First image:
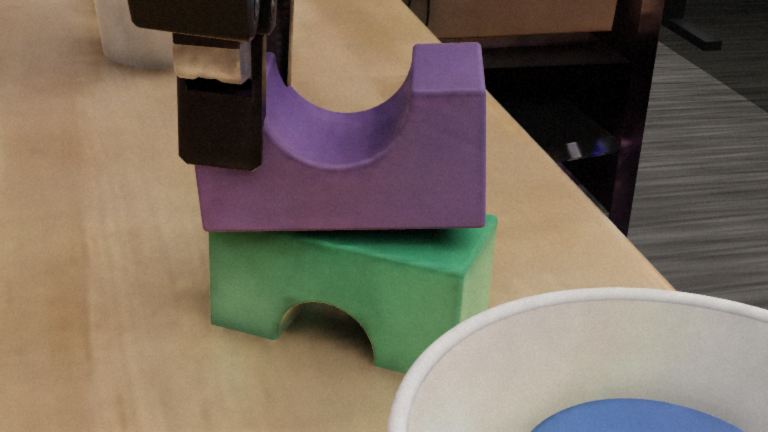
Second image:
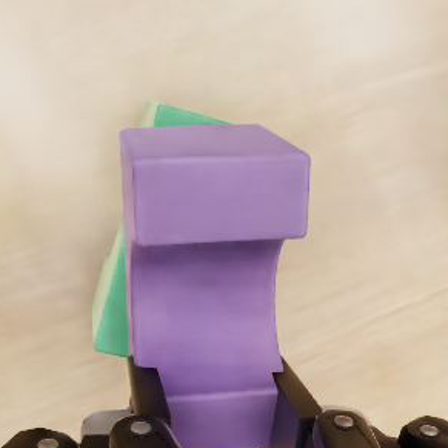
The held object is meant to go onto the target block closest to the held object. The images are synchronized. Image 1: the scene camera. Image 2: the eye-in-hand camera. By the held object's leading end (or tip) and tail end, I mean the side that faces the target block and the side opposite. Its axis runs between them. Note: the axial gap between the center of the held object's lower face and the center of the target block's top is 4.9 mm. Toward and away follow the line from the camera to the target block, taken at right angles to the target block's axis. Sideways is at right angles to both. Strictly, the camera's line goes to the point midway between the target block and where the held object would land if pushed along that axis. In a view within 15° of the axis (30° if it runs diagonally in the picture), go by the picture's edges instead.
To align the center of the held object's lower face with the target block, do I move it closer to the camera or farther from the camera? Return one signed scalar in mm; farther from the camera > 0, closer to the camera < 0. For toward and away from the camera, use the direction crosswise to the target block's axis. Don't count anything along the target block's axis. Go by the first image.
1

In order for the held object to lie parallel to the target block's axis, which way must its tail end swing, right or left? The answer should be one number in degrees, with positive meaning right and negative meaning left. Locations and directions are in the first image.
5

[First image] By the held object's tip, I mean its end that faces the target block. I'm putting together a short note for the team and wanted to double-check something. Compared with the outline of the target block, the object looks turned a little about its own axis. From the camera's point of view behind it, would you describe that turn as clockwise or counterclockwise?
Counterclockwise

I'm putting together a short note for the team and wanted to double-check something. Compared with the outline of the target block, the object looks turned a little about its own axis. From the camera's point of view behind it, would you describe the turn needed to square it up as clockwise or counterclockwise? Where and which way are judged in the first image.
Clockwise

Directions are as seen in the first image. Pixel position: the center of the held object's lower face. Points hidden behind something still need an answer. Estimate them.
(348, 199)

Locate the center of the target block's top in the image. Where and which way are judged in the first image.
(355, 214)

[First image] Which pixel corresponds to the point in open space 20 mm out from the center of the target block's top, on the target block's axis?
(357, 149)

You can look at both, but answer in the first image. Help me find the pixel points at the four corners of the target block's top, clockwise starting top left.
(205, 215), (263, 165), (500, 213), (463, 273)

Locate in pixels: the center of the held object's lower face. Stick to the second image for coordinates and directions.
(192, 260)

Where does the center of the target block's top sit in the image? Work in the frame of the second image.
(187, 248)

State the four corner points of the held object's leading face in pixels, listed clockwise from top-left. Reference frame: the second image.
(118, 127), (261, 123), (250, 372), (129, 381)

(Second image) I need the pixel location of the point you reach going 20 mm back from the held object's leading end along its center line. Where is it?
(206, 289)

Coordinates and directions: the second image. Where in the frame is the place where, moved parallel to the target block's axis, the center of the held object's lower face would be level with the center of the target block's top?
(189, 255)

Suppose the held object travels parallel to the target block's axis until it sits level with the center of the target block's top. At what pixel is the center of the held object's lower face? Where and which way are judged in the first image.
(347, 215)
